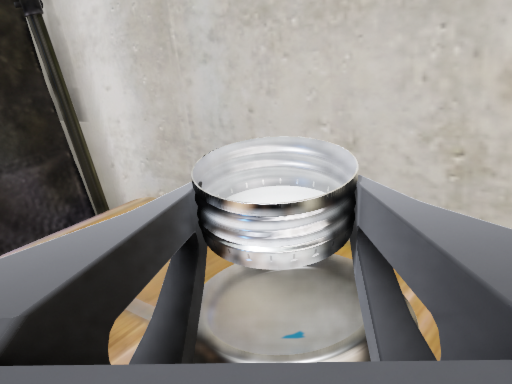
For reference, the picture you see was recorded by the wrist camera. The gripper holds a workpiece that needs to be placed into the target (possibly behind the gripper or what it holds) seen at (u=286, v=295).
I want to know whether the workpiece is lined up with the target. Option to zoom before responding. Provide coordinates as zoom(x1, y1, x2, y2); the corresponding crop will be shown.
zoom(160, 74, 470, 384)
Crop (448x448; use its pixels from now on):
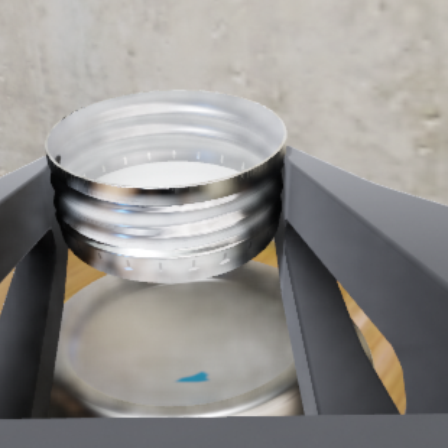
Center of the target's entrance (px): [183, 319]
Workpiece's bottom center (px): [169, 220]
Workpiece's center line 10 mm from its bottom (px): [166, 169]
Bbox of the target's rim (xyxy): [62, 260, 307, 403]
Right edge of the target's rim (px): [305, 306]
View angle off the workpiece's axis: 58.6°
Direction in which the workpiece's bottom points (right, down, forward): [0.07, 0.89, 0.45]
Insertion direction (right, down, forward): [0.13, 0.93, 0.34]
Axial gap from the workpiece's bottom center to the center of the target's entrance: 19.8 mm
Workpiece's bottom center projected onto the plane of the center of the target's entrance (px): [181, 318]
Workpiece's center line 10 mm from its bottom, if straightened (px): [162, 166]
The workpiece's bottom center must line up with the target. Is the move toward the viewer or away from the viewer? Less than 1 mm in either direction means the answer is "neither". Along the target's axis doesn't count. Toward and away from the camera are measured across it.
neither
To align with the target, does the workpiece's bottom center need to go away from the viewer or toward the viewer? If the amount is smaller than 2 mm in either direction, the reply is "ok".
ok
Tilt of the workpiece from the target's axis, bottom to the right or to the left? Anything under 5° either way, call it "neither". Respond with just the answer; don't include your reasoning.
neither
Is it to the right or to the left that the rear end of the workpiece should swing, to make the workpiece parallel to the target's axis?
Left
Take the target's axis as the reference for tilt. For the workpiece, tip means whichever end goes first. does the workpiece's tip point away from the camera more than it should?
yes
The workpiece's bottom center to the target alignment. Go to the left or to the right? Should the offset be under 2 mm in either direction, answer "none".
none
